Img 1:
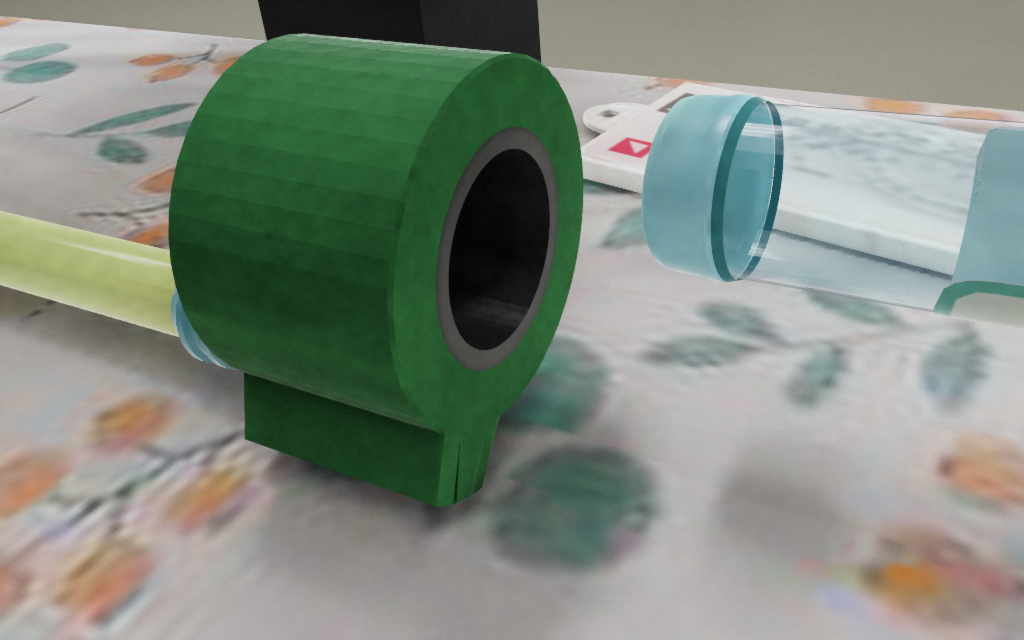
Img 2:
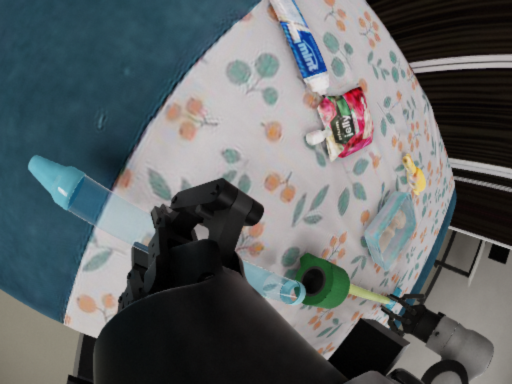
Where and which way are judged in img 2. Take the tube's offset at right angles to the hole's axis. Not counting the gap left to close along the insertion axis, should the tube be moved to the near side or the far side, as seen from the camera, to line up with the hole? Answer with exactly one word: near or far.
far
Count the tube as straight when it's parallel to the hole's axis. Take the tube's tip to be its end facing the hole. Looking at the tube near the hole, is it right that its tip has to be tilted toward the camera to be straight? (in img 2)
Yes
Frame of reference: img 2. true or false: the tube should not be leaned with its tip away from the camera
true
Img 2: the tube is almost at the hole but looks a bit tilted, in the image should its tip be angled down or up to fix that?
its tip should be angled up.
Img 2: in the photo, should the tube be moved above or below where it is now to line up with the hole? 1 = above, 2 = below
1
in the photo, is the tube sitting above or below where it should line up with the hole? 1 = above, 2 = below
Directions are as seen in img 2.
2
